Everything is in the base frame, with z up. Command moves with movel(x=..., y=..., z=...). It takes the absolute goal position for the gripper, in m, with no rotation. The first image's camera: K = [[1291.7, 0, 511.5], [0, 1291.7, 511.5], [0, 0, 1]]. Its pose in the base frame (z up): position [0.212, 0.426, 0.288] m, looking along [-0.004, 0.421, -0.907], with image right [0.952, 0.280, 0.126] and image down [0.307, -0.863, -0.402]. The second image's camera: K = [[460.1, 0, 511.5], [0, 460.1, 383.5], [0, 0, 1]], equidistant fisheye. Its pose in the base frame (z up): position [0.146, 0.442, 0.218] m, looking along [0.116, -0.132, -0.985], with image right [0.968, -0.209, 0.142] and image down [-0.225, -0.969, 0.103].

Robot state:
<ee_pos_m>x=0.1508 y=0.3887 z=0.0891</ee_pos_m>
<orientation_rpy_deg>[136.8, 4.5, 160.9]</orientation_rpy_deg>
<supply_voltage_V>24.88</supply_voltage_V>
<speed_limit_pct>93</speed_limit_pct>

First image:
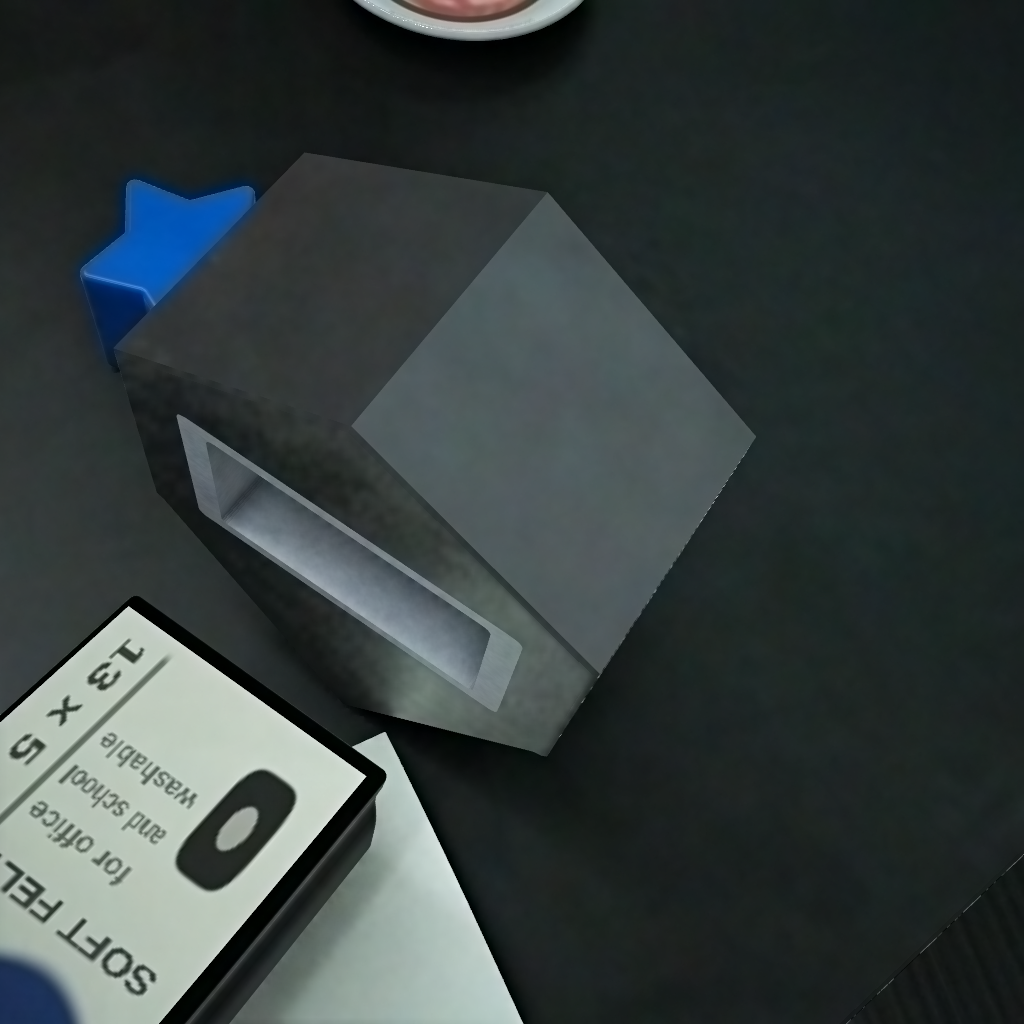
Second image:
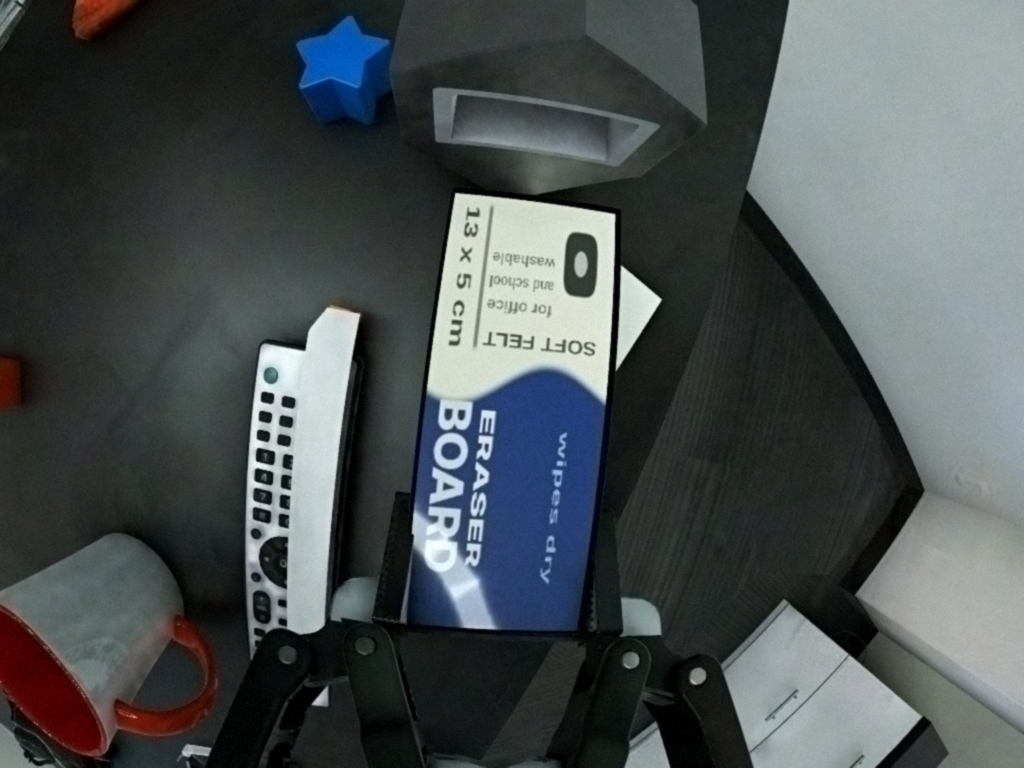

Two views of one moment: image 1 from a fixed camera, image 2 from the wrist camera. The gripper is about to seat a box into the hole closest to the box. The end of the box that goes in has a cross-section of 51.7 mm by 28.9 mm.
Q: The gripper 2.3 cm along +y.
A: movel(x=0.1508, y=0.4117, z=0.0891)
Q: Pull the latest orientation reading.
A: [136.8, 4.5, 160.9]
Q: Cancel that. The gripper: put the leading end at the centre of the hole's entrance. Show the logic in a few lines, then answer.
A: Now at x=0.1508 y=0.3887 z=0.0891
Move by x=0.0060 y=0.0260 z=0.0099
x: 0.1508 + 0.0060 = 0.1568
y: 0.3887 + 0.0260 = 0.4147
z: 0.0891 + 0.0099 = 0.0990
Final answer: movel(x=0.1568, y=0.4147, z=0.0990)
